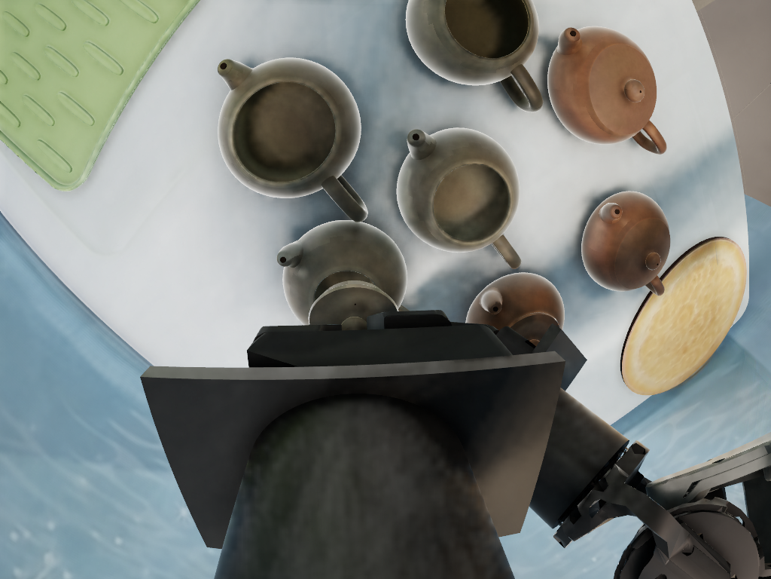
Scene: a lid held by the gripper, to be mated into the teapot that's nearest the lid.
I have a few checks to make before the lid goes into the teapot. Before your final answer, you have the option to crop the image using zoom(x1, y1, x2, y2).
zoom(250, 180, 440, 370)
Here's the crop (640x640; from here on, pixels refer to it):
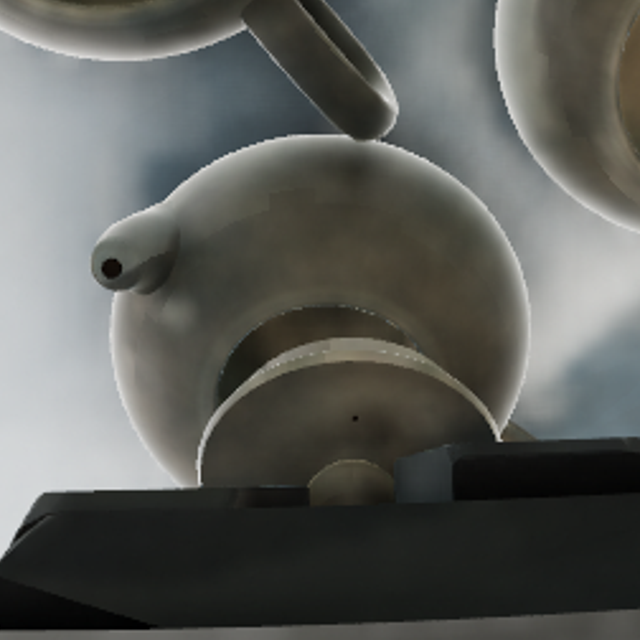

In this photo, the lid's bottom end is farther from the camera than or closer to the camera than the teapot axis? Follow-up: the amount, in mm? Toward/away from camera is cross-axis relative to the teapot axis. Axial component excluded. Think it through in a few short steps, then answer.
Leading end at x=348, y=429, teapot at x=325, y=406
Gap along the axis ≈ 33.6 mm
Pushed straight in, it lands at x=340, y=326
Its miss has a component of 78.2 px closer to the camera
Scale that way ≈ 4.95 px/mm
Offset = 78.2 / 4.95 = 15.8 mm
Answer: 15.8 mm closer

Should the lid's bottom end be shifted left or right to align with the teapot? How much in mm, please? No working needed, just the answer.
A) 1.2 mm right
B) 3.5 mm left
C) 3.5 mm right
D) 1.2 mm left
B

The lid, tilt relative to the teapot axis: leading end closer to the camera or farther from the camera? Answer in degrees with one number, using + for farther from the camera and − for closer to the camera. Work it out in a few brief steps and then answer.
Leading end at x=348, y=429
10 mm back along its center line: x=351, y=475
If it were straight, that would be at x=352, y=466
The difference has a component of 9.8 px farther from the camera
At about 5.73 px/mm, that's 9.8 / 5.73 = 1.7 mm
Its rear end leans asin(1.7 / 10) = 10° that way, so its leading end points closer to the camera
Answer: -10

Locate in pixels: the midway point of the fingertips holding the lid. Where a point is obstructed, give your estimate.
x=353, y=518

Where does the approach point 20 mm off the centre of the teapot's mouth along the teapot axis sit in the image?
x=329, y=468
